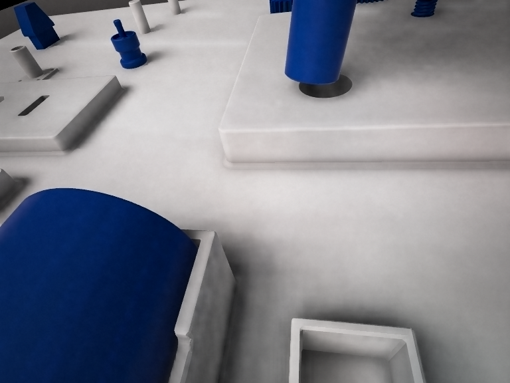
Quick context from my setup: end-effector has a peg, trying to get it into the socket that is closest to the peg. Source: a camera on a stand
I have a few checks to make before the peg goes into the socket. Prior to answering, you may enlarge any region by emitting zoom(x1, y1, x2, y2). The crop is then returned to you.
zoom(220, 0, 420, 200)
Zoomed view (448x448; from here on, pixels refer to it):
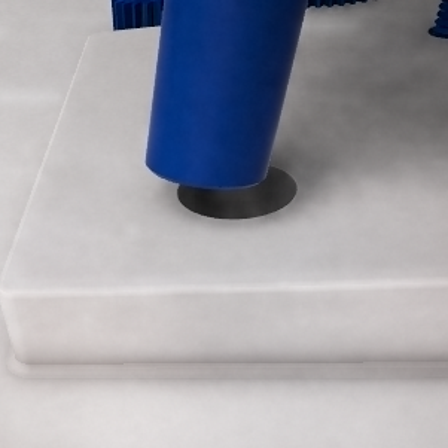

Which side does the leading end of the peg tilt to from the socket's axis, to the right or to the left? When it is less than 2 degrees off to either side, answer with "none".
left

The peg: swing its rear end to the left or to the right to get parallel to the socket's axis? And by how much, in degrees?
left, 9 degrees

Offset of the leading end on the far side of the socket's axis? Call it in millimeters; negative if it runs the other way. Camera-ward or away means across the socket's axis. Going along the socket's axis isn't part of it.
-6

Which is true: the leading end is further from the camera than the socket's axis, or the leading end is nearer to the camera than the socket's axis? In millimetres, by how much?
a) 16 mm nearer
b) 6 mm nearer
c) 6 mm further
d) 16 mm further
b

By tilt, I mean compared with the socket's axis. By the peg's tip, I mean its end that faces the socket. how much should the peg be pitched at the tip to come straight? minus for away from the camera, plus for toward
-10°

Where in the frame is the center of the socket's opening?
[236, 188]

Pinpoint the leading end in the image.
[204, 170]

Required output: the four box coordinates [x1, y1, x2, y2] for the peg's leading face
[144, 153, 265, 190]

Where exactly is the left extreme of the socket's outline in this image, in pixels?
[177, 190]

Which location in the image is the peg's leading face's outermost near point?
[204, 189]

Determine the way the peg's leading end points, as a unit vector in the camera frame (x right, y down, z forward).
[-0.06, 0.78, 0.62]

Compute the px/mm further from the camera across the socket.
3.3

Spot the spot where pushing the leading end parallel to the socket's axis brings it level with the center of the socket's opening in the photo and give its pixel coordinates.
[203, 209]

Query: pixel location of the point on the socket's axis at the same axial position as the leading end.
[238, 150]

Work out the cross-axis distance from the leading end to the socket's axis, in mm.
7 mm
